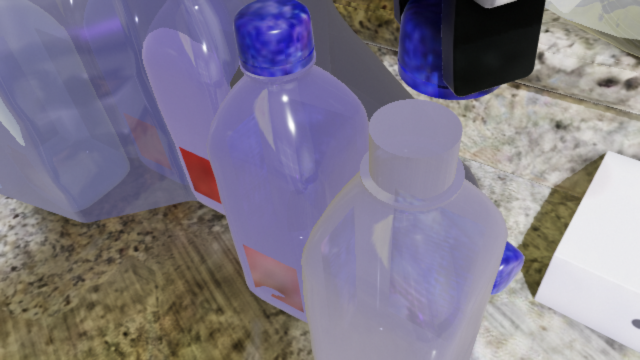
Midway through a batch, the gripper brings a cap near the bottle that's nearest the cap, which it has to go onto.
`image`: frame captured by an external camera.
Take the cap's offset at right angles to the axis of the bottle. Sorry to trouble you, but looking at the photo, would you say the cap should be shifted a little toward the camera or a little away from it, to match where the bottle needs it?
toward
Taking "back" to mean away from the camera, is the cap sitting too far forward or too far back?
too far back
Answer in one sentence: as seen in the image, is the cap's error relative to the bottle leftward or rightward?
Its error is rightward.
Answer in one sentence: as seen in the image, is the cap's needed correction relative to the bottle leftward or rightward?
Its needed correction is leftward.
